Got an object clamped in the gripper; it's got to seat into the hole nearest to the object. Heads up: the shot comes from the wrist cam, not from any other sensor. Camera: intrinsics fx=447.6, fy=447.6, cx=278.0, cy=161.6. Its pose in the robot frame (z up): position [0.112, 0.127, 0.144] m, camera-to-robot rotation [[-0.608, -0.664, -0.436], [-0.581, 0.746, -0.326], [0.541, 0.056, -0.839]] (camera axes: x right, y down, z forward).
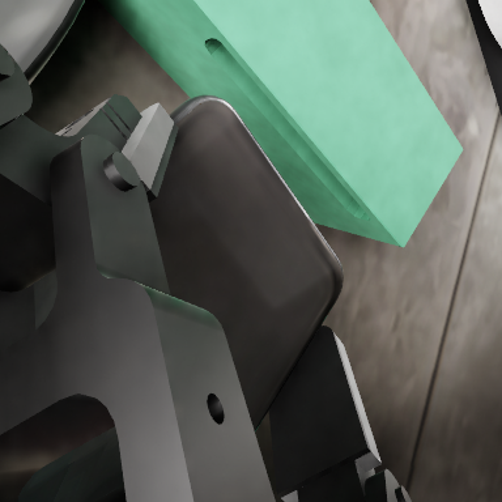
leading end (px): (284,188)
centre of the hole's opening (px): (295,140)
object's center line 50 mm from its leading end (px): (157,341)
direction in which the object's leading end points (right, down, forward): [0.56, -0.64, 0.52]
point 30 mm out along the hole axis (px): (229,225)
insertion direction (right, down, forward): [0.58, -0.75, 0.33]
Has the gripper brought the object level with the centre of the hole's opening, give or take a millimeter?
no
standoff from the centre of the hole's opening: 12.0 mm
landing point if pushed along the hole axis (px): (308,156)
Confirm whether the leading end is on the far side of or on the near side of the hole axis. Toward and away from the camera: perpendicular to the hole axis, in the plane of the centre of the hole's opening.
far side
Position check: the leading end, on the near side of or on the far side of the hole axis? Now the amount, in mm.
far side, 3.1 mm
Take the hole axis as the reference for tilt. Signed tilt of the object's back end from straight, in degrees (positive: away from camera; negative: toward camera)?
-12°
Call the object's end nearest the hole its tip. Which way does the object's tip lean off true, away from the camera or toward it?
Away
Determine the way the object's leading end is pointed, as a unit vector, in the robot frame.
[-0.14, -0.98, -0.17]
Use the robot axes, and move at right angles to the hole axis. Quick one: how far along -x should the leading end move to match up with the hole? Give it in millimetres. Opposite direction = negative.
-6.5
